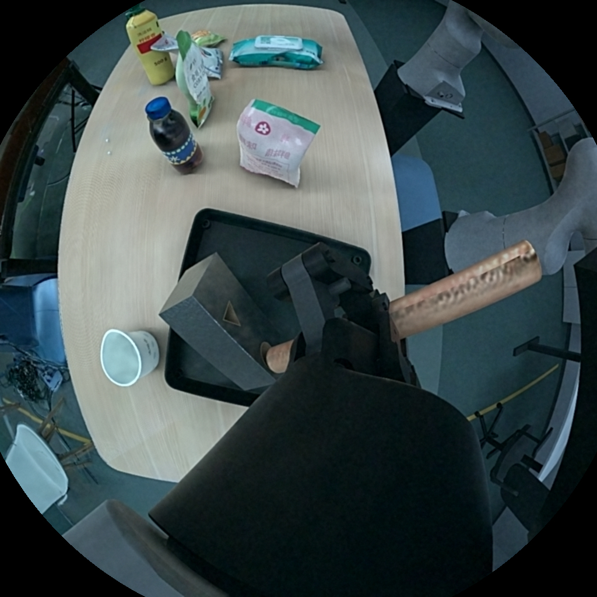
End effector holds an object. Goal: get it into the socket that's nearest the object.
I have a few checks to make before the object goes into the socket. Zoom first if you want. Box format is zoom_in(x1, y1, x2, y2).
zoom_in(220, 300, 320, 400)
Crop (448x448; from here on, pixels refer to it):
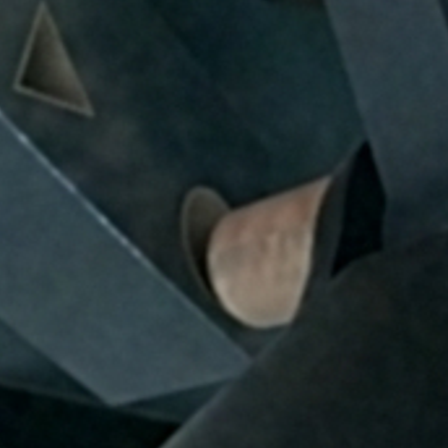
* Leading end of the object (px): (252, 268)
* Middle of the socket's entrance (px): (217, 249)
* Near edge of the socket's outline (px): (191, 256)
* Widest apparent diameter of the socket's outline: 115 px
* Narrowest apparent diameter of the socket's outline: 52 px
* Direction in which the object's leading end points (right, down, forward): [-0.71, 0.37, 0.59]
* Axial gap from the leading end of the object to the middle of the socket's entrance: 15.1 mm
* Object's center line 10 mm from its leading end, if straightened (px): (290, 257)
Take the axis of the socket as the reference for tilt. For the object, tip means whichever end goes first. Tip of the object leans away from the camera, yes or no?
Yes
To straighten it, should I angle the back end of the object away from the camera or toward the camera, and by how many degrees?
Away from the camera, 22 degrees
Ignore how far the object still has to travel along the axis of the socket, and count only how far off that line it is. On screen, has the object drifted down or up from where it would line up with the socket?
Down
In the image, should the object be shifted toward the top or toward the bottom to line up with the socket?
Toward the top
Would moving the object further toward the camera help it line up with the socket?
No
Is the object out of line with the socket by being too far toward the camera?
Yes
